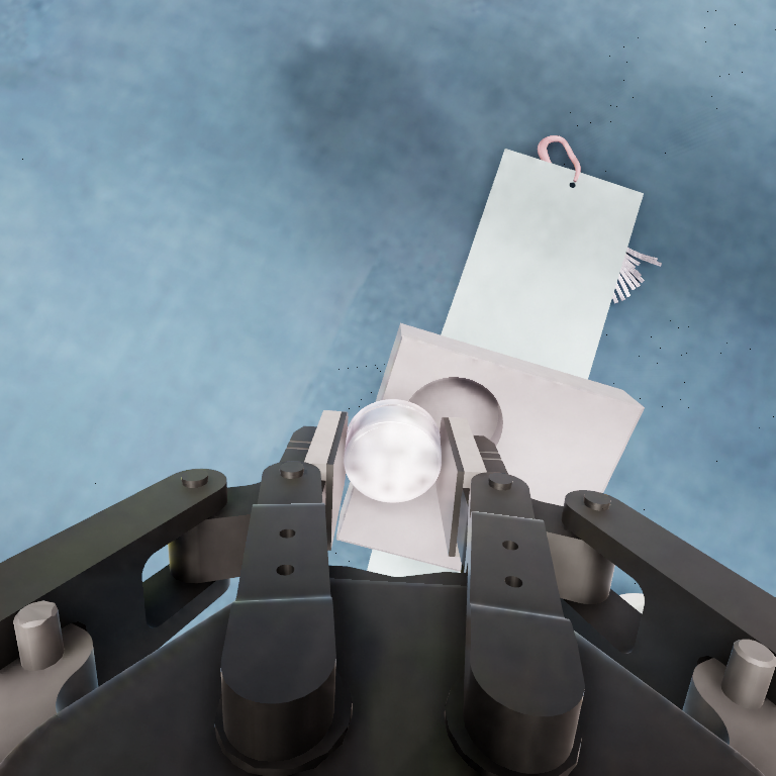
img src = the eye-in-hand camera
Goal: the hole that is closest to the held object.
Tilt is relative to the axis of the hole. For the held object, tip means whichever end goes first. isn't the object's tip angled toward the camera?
yes

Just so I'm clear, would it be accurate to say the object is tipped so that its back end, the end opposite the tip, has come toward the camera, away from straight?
No

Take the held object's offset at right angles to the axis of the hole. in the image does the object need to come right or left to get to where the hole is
right

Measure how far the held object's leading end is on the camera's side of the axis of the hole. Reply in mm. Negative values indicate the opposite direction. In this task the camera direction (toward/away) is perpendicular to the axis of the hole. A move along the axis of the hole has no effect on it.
-1
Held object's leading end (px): (392, 441)
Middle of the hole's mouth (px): (451, 425)
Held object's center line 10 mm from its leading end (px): (392, 459)
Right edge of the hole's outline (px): (502, 418)
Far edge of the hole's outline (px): (457, 471)
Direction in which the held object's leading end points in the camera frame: [0.02, -0.42, 0.91]
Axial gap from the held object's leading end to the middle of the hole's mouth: 4 mm
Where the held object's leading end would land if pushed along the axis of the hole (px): (392, 435)
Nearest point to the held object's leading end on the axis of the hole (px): (453, 431)
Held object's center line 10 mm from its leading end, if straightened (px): (393, 456)
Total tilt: 6°
